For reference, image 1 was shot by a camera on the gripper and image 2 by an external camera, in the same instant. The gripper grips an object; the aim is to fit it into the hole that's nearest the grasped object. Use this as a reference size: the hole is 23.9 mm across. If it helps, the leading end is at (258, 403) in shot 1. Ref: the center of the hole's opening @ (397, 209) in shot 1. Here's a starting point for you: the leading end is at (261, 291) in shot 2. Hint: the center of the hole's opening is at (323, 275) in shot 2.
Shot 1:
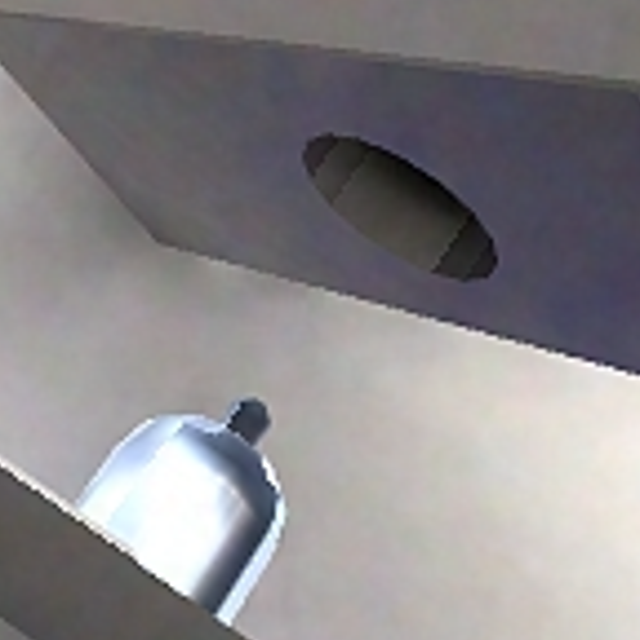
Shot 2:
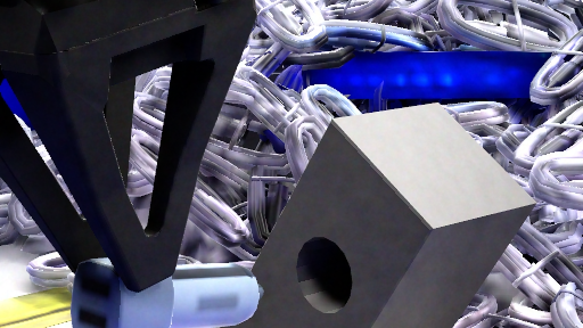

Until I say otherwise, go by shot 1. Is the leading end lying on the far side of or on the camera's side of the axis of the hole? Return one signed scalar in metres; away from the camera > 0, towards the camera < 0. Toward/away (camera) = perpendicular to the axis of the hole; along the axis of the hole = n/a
0.000
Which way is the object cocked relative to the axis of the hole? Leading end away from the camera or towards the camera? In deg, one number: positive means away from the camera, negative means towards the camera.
+8
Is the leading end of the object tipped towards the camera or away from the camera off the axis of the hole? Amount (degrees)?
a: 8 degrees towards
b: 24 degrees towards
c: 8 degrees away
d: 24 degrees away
c
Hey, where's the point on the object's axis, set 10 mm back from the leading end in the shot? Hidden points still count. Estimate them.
(205, 483)
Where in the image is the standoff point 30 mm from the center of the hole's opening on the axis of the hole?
(241, 438)
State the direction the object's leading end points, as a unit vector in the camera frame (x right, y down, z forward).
[0.52, -0.69, 0.50]
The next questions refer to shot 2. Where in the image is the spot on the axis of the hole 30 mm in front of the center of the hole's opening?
(252, 293)
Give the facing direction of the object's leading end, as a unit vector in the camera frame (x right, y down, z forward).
[0.72, 0.01, 0.70]
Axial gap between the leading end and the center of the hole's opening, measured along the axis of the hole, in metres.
0.026 m
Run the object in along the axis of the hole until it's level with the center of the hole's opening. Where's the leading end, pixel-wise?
(322, 275)
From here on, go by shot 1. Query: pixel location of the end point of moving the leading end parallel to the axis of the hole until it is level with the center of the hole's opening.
(393, 207)
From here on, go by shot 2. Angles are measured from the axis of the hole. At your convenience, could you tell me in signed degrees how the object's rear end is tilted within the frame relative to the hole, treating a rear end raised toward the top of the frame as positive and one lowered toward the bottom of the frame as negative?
+8°
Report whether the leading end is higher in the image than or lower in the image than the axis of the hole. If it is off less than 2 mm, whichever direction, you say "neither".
neither
